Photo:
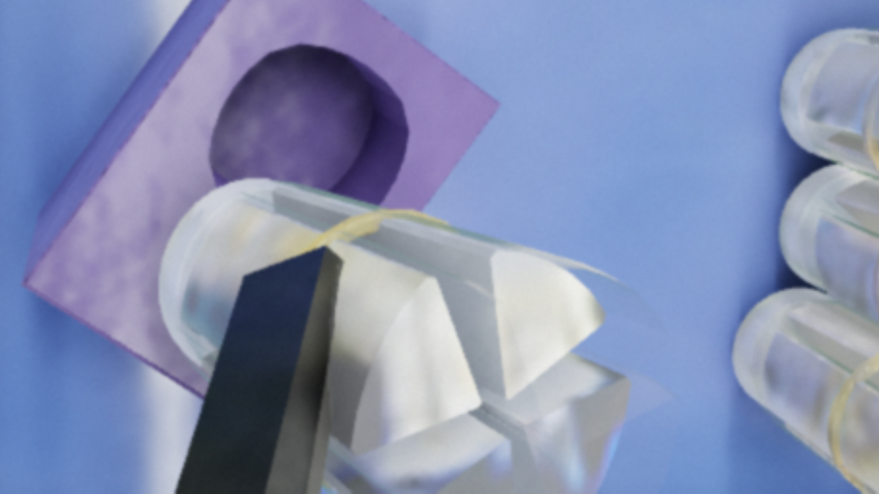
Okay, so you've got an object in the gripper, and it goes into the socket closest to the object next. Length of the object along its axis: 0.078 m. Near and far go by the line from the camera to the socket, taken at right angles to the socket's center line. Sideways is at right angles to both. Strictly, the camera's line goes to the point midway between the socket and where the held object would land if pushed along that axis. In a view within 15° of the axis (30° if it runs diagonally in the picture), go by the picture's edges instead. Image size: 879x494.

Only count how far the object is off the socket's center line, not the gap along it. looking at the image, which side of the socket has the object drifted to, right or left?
left

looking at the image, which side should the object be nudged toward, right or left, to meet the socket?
right

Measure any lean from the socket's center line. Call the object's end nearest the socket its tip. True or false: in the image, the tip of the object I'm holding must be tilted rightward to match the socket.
True

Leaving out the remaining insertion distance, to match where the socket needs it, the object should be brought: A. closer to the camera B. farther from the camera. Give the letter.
A

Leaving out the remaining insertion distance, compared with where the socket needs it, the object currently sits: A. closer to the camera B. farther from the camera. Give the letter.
B

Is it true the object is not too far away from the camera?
No
